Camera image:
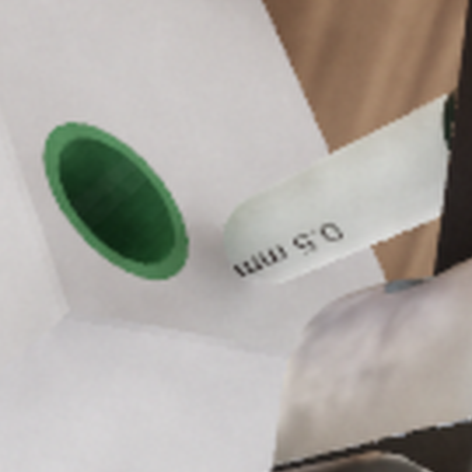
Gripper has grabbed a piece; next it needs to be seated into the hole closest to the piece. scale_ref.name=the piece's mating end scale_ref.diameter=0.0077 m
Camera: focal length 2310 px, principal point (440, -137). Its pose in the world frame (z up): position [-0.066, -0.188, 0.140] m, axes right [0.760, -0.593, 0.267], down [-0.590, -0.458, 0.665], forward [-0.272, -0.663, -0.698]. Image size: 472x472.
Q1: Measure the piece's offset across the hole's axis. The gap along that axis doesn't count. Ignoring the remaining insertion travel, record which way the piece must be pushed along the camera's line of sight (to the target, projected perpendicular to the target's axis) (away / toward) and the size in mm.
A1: Toward, 6.5 mm

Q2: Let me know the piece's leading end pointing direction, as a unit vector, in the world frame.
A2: [-0.94, -0.14, -0.32]

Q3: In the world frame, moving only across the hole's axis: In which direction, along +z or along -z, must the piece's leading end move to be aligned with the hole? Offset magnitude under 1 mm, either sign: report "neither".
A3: -z

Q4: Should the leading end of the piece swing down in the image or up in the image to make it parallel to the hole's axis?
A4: down

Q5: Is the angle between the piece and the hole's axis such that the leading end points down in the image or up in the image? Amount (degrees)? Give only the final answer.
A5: up, 10.5 degrees

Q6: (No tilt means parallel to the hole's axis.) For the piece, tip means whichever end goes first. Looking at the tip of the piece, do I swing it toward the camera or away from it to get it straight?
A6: Toward

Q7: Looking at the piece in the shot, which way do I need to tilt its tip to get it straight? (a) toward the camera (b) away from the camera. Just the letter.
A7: a

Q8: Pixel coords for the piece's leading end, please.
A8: (245, 248)

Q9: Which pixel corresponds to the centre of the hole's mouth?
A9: (117, 200)

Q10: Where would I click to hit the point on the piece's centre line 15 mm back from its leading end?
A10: (392, 180)

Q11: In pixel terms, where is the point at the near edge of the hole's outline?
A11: (84, 225)

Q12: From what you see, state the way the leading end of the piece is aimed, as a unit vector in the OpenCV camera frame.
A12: [-0.71, 0.41, 0.57]

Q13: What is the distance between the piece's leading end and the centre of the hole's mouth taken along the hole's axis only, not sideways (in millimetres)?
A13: 1.7 mm

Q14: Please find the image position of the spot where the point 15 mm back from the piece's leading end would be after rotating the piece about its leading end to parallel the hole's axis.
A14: (392, 125)
